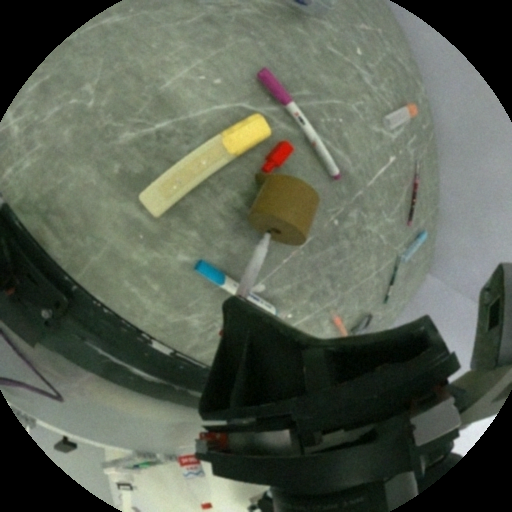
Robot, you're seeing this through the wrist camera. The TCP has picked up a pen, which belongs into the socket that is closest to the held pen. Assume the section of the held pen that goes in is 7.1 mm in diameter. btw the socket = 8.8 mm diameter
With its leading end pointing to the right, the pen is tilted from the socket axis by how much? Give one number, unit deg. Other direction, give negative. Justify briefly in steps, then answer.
Leading end at [269, 230]
50 mm back along its center line: [243, 290]
If it were straight, that would be at [243, 289]
The difference has a component of 0.9 px to the right
At about 1.39 px/mm, that's 0.9 / 1.39 = 0.6 mm
Its rear end leans asin(0.6 / 50) = 1° that way, so its leading end points to the left
=> -1
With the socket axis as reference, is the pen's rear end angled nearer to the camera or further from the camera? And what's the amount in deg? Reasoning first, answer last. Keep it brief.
If it were straight, the pen would be seen about 69° from end-on
It's seen about 66° from end-on
Its rear end leans 69 - 66 = 3° nearer to the camera, so its leading end points further from the camera
=> nearer, 3°
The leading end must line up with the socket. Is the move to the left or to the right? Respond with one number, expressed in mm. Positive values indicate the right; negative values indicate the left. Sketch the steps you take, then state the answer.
Leading end at [269, 230], socket at [276, 230]
Gap along the axis ≈ 0.5 mm
Pushed straight in, it lands at [269, 229]
Its miss has a component of 5.9 px to the left
Scale that way ≈ 1.3 px/mm
Offset = 5.9 / 1.3 = 4.5 mm
=> +4.5
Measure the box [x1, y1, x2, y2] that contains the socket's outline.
[270, 227, 281, 233]
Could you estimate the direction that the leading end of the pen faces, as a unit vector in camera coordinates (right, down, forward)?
[0.39, -0.88, 0.27]
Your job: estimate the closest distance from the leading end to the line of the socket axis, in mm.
5.8 mm
